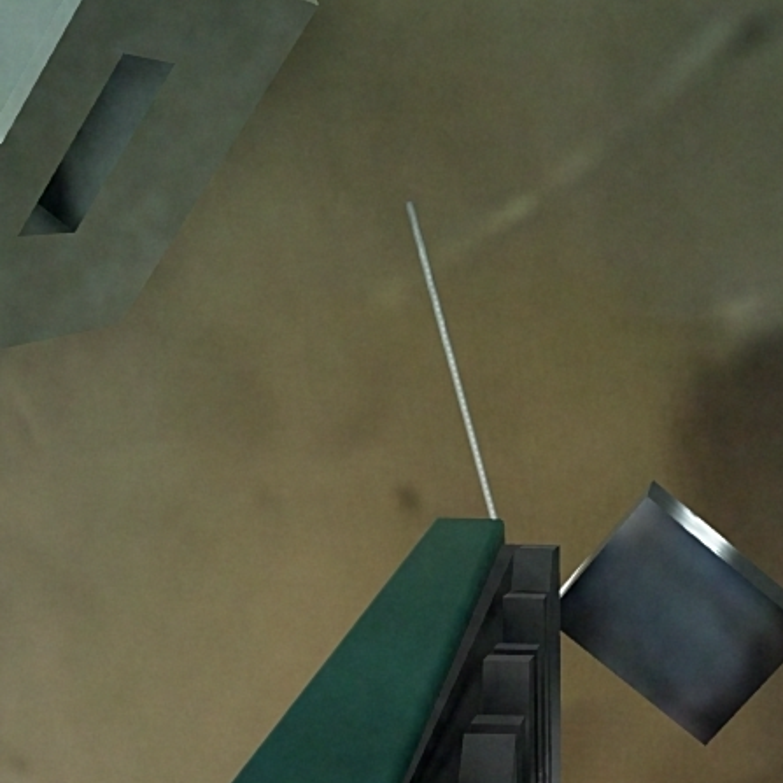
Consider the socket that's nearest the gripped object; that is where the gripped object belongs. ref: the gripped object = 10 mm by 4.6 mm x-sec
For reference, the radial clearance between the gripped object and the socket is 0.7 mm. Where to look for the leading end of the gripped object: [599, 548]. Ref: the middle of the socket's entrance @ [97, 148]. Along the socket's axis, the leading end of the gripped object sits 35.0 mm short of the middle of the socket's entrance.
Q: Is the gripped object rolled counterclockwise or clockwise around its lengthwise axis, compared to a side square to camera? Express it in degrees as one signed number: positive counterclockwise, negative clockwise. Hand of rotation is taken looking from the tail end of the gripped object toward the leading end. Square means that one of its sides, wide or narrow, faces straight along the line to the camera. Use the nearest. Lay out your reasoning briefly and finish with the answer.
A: Across its leading end, its midline runs from [549, 606] to [650, 487]
Square to the camera, that would run from [548, 610] to [650, 485]
So it's rolled about 16° counterclockwise
Final answer: 16

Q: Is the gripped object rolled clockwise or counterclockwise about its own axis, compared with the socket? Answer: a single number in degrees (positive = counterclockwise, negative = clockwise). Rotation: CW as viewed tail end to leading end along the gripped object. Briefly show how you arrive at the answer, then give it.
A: Across its leading end, its midline runs from [549, 606] to [650, 487]
Matched to the socket, that would run from [550, 605] to [650, 488]
So it's rolled about 1° clockwise
Final answer: -1

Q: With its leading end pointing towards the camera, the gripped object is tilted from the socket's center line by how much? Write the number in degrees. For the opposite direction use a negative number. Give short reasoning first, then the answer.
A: If it were straight, the gripped object would be seen about 93° from end-on
It's seen about 94° from end-on
Its tail end leans 94 - 93 = 1° farther from the camera, so its leading end points closer to the camera
Final answer: 1

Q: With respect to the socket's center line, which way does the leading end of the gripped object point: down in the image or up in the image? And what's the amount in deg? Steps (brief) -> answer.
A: Leading end at [599, 548]
10 mm back along its center line: [721, 648]
If it were straight, that would be at [723, 647]
The difference has a component of 1.7 px down in the image
At about 15.83 px/mm, that's 1.7 / 15.83 = 0.1 mm
Its tail end leans asin(0.1 / 10) = 1° that way, so its leading end points up in the image
Final answer: 1° up

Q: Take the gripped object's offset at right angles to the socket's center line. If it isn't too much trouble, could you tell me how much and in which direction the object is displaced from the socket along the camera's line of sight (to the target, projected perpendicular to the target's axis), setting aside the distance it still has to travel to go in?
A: 5.1 mm away from the camera

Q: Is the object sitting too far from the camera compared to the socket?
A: Yes
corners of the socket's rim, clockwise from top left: [123, 53], [175, 63], [74, 232], [17, 236]
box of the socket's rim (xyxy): [17, 53, 175, 236]
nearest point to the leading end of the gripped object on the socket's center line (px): [602, 551]
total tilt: 1°
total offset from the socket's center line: 5.1 mm
